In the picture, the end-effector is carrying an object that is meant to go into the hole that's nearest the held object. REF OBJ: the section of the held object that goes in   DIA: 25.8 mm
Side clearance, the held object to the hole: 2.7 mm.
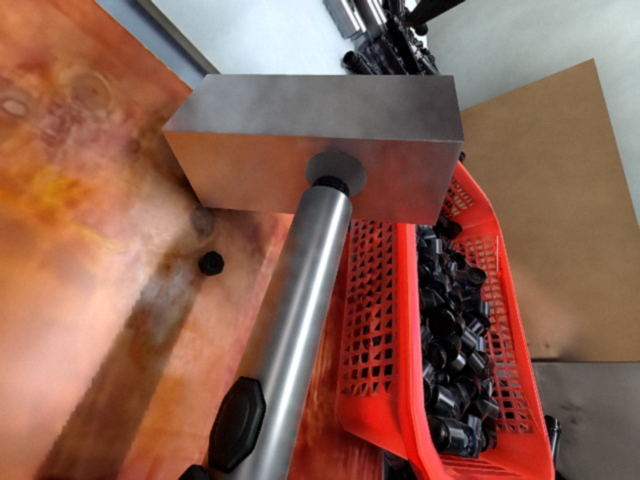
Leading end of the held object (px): (331, 187)
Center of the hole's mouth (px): (335, 176)
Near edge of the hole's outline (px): (340, 151)
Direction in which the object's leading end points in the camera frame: [0.24, -0.81, 0.53]
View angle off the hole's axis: 42 degrees
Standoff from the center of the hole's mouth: 3 mm
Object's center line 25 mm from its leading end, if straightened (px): (323, 225)
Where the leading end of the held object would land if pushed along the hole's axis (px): (332, 183)

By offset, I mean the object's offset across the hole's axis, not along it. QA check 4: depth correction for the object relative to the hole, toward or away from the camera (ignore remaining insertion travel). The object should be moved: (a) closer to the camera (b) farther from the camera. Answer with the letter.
a

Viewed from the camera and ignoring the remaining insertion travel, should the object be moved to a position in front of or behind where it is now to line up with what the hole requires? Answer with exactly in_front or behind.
in_front

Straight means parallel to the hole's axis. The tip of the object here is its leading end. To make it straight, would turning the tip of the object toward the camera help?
No

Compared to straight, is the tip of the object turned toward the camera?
Yes

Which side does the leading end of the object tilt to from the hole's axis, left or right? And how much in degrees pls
4 degrees right
